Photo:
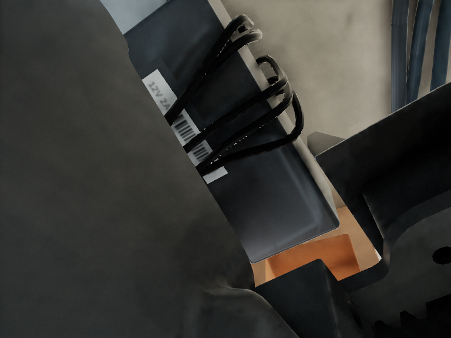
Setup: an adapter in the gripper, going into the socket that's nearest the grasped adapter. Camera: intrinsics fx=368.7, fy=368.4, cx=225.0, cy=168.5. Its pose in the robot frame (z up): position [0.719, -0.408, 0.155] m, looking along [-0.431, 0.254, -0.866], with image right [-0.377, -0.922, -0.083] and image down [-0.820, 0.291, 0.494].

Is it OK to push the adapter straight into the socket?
Not yet. Swing the adapter's rear end 10.0° right and 7.4° towards the camera, pivoting on its leading end. Then push it straight in.

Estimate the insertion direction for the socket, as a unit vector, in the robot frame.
[-1.00, 0.00, 0.00]

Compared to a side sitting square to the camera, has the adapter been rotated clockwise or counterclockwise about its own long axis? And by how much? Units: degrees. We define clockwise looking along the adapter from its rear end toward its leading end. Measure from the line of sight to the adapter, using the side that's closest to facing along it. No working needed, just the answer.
Clockwise, 15.2°

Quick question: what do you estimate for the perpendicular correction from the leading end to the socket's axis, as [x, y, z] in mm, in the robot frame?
[0.0, 0.3, 0.0]

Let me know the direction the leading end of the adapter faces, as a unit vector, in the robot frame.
[-0.98, -0.19, 0.10]

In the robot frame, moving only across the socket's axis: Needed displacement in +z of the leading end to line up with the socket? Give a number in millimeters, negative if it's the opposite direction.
0.0
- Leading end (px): (293, 225)
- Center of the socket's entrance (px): (309, 269)
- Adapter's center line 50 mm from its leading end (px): (226, 122)
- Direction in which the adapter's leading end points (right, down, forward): [0.54, 0.79, 0.29]

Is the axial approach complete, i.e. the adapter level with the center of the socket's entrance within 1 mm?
No
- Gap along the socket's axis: 24.4 mm
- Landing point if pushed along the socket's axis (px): (310, 268)
